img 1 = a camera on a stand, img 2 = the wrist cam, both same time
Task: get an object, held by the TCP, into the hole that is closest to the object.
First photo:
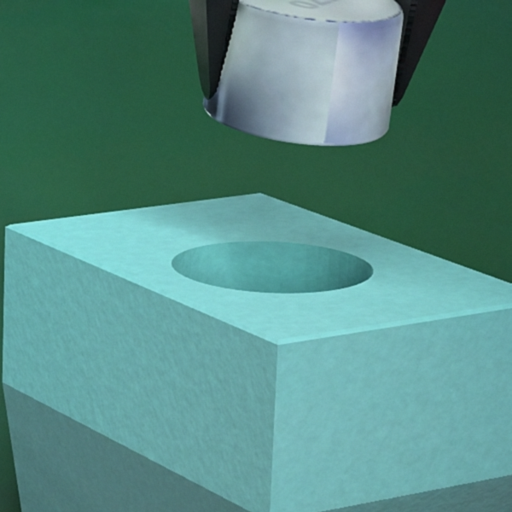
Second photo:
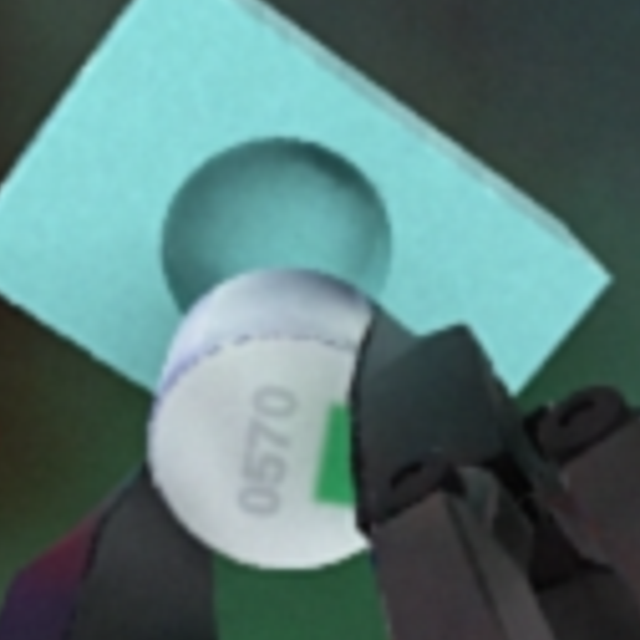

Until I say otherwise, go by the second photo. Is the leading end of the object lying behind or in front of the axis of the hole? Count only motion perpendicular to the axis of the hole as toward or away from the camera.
behind

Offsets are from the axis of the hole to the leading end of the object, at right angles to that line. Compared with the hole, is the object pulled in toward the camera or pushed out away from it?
Pushed out

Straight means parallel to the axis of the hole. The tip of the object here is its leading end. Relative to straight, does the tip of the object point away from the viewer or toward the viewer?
away

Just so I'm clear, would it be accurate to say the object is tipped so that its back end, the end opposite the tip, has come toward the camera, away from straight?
Yes

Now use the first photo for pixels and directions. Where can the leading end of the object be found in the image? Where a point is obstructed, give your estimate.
[295, 117]

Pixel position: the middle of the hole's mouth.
[272, 266]

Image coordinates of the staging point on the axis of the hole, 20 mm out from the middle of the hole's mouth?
[277, 152]

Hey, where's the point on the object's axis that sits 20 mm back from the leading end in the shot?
[311, 5]

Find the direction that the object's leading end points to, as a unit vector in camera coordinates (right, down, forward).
[-0.10, 0.93, 0.36]

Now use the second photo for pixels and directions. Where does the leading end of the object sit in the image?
[288, 381]

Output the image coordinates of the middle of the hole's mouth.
[276, 251]

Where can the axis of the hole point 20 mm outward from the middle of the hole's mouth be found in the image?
[285, 303]

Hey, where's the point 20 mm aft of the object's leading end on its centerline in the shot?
[281, 452]

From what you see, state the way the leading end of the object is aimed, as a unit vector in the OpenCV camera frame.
[-0.05, -0.18, 0.98]

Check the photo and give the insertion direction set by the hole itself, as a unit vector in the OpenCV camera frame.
[-0.16, -0.22, 0.96]

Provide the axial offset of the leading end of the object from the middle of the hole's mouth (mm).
24.3 mm

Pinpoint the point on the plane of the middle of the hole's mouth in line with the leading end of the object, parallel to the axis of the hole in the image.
[277, 309]

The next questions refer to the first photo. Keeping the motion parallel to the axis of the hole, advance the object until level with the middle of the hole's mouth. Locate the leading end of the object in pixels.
[288, 254]
